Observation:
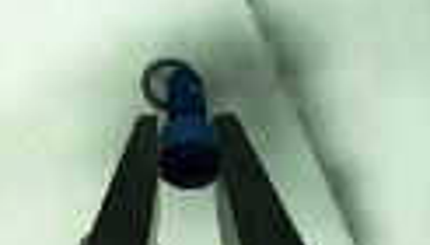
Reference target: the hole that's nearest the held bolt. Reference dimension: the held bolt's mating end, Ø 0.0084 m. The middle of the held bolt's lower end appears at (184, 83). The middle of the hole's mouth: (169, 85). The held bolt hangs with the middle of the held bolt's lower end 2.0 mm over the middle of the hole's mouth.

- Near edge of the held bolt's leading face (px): (186, 67)
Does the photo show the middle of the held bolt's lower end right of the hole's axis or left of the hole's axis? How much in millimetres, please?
Right, 3.2 mm
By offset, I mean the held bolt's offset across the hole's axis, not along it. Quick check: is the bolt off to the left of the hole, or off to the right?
It's off to the right.
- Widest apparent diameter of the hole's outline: 39 px
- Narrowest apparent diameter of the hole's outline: 36 px
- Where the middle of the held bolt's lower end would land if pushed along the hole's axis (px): (184, 80)
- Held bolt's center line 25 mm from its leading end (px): (188, 153)
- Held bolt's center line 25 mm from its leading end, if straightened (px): (179, 126)
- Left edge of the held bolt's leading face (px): (165, 81)
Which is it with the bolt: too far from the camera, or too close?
Too close to the camera, 1.7 mm.
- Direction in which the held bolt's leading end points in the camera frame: [-0.07, -0.56, 0.82]
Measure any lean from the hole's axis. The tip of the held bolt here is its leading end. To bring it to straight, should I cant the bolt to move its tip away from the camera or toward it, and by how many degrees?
Tip away from the camera, 13°
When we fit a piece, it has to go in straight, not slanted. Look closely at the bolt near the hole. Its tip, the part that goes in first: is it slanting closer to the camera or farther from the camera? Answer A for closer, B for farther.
A
